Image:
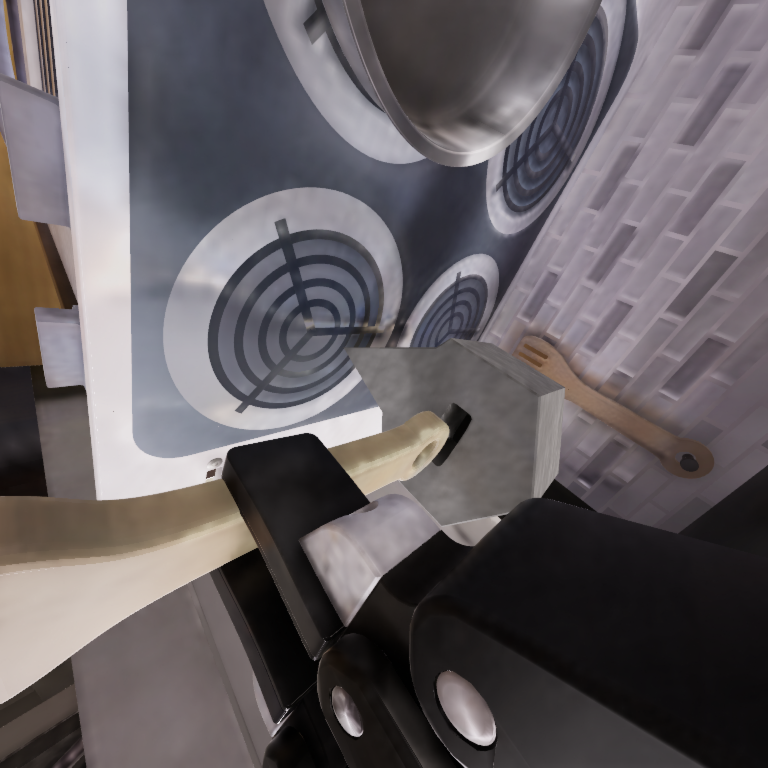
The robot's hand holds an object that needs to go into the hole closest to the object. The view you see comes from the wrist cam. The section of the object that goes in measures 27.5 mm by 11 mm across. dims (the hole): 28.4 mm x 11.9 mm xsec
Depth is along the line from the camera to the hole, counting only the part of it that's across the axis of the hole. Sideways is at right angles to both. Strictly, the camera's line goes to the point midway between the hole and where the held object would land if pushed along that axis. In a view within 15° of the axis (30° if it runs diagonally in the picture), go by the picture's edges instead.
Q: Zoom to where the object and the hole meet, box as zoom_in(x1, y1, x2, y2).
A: zoom_in(300, 340, 500, 540)
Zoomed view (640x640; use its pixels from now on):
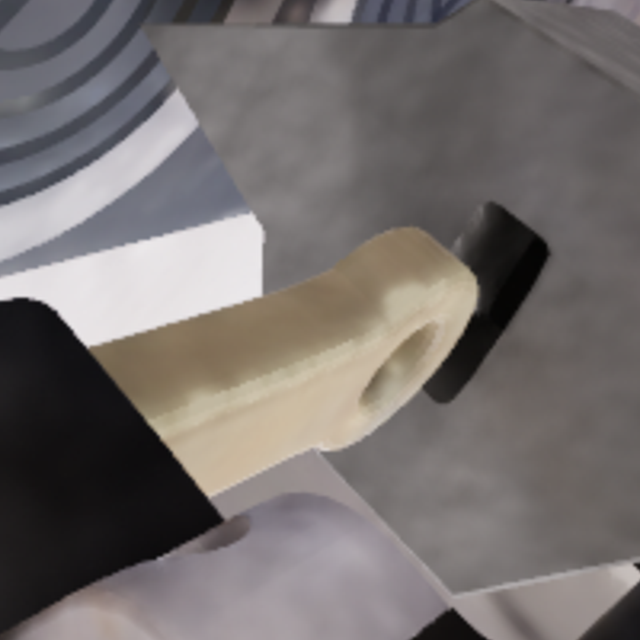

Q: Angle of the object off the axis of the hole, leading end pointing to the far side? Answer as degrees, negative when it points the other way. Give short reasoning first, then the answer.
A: If it were straight, the object would be seen about 32° from end-on
It's seen about 33° from end-on
Its tail end leans 33 - 32 = 1° to the far side, so its leading end points to the near side
Answer: -1

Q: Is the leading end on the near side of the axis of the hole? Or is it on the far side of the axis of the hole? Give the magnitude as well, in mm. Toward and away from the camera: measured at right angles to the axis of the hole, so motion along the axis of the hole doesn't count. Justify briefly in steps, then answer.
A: Leading end at [431, 316], hole at [466, 305]
Gap along the axis ≈ 5.3 mm
Pushed straight in, it lands at [451, 308]
Its miss has a component of 14.7 px to the far side
Scale that way ≈ 6.49 px/mm
Offset = 14.7 / 6.49 = 2.3 mm
Answer: Far side, 2.3 mm

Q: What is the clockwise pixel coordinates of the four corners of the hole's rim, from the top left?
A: [485, 193], [558, 249], [448, 413], [385, 354]

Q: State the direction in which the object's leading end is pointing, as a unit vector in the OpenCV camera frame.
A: [0.65, -0.05, 0.76]

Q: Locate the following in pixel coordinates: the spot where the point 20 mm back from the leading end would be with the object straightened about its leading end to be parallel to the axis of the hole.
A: [343, 349]
